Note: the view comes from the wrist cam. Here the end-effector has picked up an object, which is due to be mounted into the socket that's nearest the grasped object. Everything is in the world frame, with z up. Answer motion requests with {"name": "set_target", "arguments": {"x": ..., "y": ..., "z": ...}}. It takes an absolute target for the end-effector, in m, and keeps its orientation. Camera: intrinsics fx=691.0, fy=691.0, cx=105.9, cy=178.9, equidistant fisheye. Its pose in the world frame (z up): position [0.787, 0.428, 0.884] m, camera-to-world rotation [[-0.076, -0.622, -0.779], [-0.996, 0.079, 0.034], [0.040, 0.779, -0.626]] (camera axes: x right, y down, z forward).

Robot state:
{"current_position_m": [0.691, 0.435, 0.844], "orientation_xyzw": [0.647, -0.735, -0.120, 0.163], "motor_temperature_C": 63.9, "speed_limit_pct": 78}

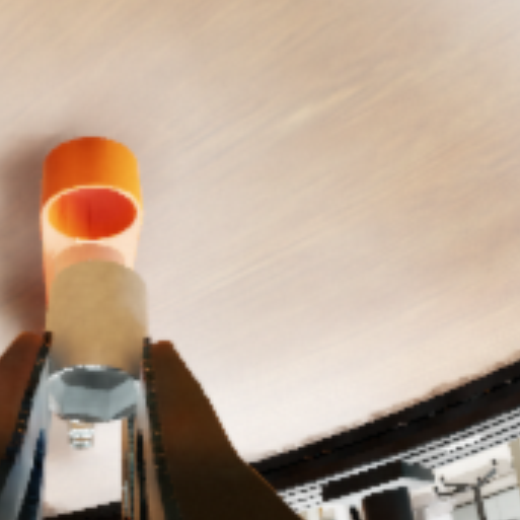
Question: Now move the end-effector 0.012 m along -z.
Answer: {"name": "set_target", "arguments": {"x": 0.691, "y": 0.435, "z": 0.832}}

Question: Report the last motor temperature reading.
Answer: 63.9 C
